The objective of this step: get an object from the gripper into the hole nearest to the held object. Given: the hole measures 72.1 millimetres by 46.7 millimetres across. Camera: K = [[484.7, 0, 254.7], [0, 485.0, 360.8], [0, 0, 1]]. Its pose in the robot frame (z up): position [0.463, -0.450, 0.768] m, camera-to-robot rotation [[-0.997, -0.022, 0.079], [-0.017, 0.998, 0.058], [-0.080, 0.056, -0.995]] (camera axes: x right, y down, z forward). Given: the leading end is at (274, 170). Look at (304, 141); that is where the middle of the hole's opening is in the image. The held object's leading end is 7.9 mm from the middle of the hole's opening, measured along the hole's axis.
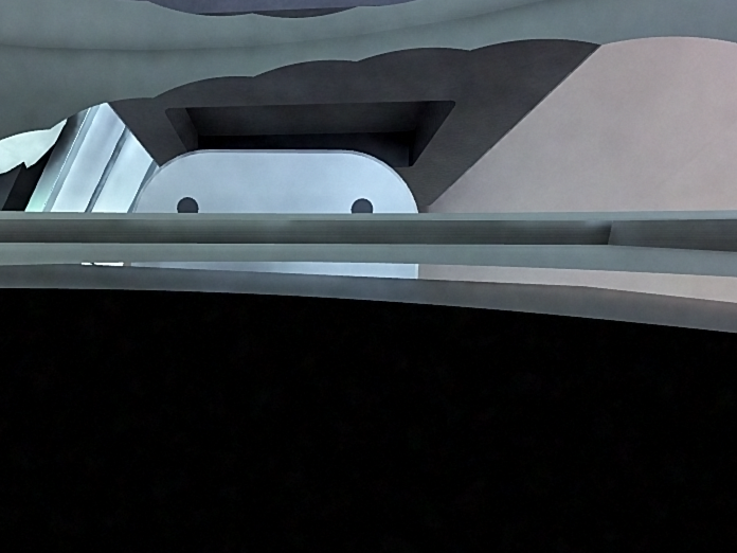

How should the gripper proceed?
Tilt the object's back end 4° closer to the camera, pivoting on its leading end. Roll it 3° counterclockwise, as seen from its back end. Shift the object 8.7 mm right. Then guide it straight in.

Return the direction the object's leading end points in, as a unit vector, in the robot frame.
[0.00, -1.00, 0.07]

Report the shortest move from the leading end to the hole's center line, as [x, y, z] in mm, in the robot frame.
[-8.7, -0.1, 0.1]
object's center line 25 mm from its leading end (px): (273, 256)
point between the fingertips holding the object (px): (270, 396)
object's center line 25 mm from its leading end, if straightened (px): (273, 256)
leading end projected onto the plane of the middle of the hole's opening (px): (275, 142)
